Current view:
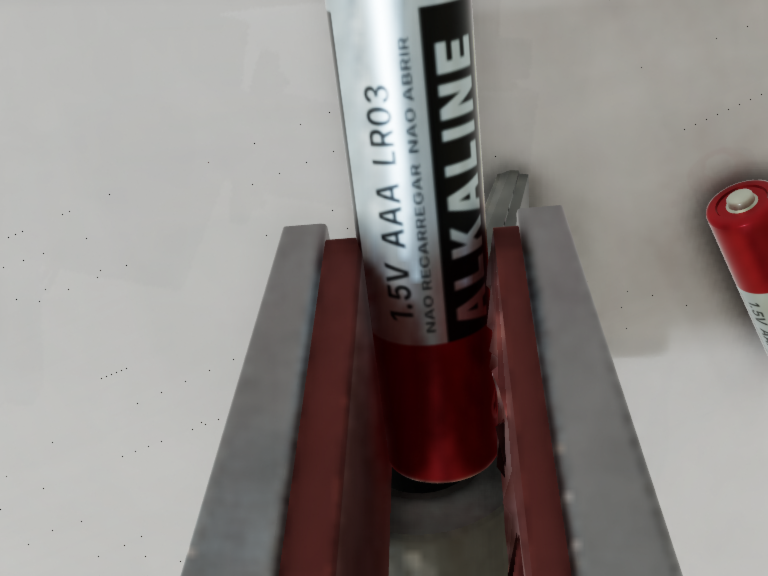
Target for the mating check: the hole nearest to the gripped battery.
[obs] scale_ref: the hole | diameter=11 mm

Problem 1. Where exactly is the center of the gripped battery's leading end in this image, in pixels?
(443, 459)
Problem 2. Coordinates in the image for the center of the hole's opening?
(422, 448)
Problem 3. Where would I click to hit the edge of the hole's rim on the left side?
(365, 454)
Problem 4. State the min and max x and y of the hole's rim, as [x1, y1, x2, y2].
[365, 408, 479, 493]
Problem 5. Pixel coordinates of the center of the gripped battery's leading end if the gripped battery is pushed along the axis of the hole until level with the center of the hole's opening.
(445, 483)
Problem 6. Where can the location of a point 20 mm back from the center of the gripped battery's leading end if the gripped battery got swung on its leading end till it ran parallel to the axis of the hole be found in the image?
(424, 277)
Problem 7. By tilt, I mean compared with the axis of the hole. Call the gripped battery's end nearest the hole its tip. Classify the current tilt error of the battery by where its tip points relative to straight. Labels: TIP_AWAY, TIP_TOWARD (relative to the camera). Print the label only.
TIP_TOWARD
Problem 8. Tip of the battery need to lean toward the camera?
No
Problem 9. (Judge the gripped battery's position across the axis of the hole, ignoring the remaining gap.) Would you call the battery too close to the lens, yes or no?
Yes
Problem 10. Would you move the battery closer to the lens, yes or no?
No
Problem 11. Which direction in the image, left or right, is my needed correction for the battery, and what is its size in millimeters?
Left, 2 mm
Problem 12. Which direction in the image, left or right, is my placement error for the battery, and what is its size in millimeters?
Right, 2 mm
